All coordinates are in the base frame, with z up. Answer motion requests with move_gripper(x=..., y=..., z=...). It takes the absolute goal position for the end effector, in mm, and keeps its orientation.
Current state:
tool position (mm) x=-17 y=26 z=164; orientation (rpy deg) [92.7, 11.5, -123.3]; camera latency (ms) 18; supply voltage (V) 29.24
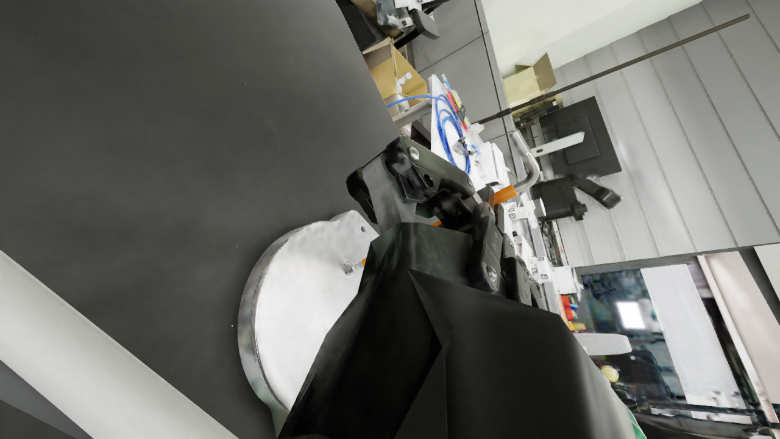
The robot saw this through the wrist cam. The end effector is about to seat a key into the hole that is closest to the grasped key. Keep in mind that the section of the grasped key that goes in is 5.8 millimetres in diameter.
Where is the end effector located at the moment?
x=-17 y=26 z=164
